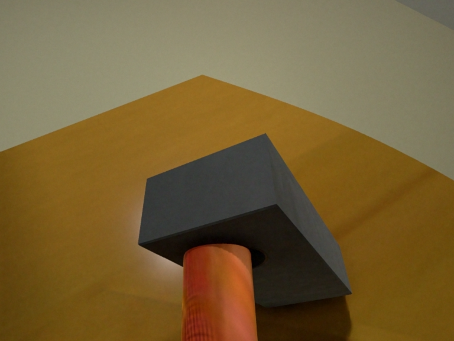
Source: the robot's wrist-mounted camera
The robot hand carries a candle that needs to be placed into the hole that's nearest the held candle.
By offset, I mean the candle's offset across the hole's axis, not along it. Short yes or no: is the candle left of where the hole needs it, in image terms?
Yes
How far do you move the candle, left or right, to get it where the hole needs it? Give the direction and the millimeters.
5.7 mm right
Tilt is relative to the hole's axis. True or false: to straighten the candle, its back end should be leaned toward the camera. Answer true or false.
true
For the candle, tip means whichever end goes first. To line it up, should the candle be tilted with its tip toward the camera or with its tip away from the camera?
Tilt it 5° with its tip away from the camera.
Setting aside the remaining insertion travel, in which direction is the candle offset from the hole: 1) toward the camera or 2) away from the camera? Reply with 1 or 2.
1
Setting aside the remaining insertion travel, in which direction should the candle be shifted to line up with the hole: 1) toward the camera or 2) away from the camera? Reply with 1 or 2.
2
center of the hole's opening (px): [231, 260]
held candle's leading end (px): [217, 254]
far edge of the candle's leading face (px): [218, 263]
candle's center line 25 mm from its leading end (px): [219, 325]
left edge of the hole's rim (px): [197, 261]
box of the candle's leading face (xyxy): [183, 243, 250, 263]
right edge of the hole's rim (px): [265, 258]
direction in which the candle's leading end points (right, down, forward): [-0.05, -0.85, 0.52]
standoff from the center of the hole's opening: 1.9 mm
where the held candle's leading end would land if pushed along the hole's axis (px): [217, 249]
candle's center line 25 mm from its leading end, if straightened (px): [218, 324]
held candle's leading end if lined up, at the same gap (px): [231, 264]
